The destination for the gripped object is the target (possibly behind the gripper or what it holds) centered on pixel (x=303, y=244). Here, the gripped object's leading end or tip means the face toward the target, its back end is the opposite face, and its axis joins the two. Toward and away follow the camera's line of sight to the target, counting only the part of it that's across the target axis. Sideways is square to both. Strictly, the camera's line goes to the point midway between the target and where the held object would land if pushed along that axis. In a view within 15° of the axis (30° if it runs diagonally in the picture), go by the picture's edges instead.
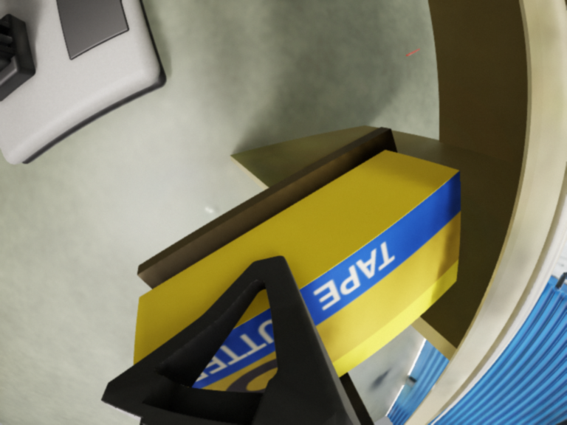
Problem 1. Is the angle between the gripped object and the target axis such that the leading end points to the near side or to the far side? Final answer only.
Far side
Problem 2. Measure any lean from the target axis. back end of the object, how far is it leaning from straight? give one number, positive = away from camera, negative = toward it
-2°
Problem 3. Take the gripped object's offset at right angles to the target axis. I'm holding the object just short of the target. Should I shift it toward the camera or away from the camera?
I should shift it toward the camera.
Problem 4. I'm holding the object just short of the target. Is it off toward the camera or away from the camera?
It's off away from the camera.
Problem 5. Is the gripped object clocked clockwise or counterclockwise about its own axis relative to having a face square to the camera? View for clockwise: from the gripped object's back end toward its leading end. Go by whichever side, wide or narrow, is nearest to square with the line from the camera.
Clockwise
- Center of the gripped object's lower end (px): x=295, y=272
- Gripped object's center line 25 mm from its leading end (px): x=314, y=296
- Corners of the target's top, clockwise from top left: x=137, y=274, x=397, y=124, x=411, y=219, x=213, y=347
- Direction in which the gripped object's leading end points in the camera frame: [-0.37, -0.35, 0.86]
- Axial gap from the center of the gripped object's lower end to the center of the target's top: 10.3 mm
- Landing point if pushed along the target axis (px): x=289, y=263
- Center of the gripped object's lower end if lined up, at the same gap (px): x=311, y=252
